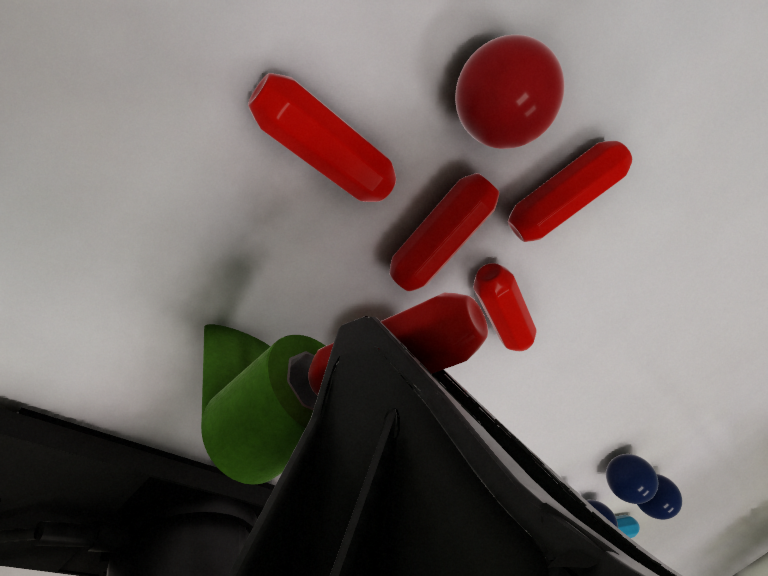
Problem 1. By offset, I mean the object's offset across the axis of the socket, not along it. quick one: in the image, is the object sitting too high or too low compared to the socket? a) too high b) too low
b
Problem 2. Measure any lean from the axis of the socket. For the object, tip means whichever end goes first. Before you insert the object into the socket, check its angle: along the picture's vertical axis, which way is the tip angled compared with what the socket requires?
Up
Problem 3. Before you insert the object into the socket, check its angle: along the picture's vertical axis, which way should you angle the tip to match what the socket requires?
Down
